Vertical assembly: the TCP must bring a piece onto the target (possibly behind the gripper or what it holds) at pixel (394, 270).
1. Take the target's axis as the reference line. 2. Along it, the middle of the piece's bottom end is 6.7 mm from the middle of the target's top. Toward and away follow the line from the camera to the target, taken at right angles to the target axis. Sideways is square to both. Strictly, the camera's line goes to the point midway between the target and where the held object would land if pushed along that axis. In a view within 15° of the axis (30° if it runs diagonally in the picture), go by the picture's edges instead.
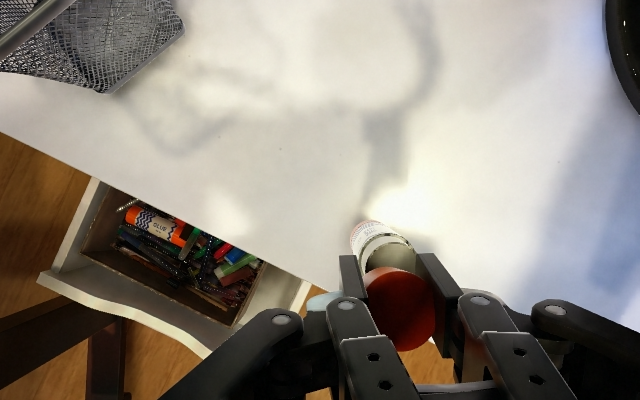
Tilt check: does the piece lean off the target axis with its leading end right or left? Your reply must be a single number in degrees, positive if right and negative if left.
-6
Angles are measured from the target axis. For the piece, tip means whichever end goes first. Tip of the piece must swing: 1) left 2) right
2
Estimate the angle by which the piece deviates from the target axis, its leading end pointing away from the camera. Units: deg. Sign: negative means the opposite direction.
5
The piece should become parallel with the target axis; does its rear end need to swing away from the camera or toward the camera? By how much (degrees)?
away, 5°
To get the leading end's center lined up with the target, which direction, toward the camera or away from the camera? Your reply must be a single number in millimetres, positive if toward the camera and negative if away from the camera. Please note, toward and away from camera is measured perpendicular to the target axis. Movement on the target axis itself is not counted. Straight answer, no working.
7
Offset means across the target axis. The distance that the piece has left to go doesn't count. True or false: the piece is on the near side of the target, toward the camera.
False
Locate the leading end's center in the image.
(387, 301)
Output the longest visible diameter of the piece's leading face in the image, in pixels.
71 px
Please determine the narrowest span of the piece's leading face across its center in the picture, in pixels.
69 px
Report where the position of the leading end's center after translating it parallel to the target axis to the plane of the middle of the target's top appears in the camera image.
(384, 297)
